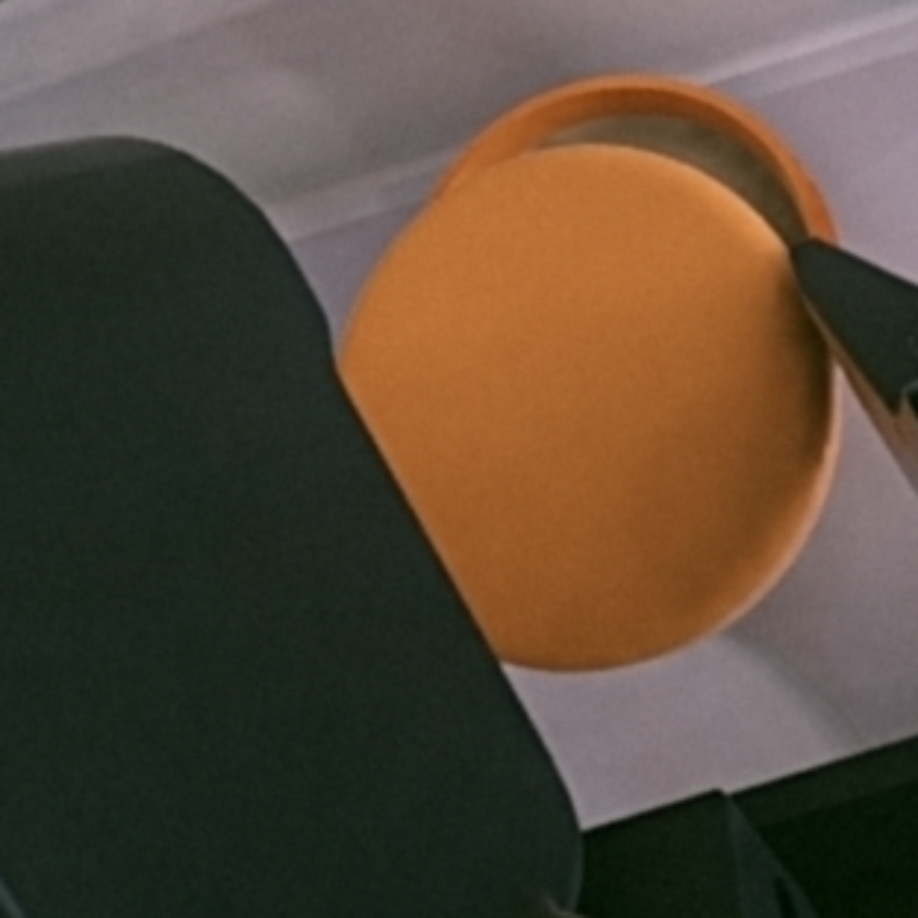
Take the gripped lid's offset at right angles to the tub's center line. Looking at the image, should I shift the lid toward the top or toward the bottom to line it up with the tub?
Shift it toward the top of the image.

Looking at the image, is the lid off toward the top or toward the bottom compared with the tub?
It's off toward the bottom of the image.

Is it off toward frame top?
No

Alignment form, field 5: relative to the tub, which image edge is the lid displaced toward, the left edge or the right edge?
Left edge

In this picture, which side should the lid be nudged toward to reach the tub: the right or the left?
It should be nudged toward the right.

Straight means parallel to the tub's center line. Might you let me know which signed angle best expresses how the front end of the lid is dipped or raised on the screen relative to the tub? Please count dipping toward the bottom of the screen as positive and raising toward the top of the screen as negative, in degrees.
-4.3°

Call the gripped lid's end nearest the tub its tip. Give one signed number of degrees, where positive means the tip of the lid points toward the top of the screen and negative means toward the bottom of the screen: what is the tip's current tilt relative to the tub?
4.3

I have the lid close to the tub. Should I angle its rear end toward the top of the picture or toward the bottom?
Top

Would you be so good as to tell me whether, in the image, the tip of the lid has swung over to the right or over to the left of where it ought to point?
It has swung 6.3° over to the right.
